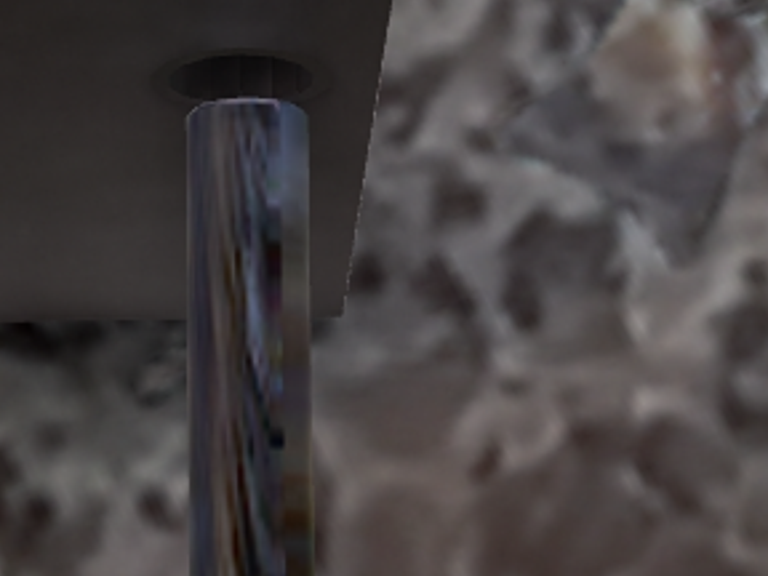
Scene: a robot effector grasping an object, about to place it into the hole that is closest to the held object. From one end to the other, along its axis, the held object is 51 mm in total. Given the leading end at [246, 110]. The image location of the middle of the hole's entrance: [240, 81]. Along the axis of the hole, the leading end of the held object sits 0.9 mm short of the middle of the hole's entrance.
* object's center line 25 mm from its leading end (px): [251, 543]
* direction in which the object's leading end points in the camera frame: [-0.01, -0.99, 0.15]
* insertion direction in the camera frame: [-0.02, -0.97, 0.25]
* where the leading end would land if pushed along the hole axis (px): [246, 95]
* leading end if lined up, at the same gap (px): [240, 96]
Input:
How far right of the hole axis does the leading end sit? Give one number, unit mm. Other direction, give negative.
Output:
0.3
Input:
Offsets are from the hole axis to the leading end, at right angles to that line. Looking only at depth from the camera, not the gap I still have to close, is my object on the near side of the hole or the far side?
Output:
It's on the far side.
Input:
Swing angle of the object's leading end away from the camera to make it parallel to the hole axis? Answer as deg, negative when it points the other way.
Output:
6.1
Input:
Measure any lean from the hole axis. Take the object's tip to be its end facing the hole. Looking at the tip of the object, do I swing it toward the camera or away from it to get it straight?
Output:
Away
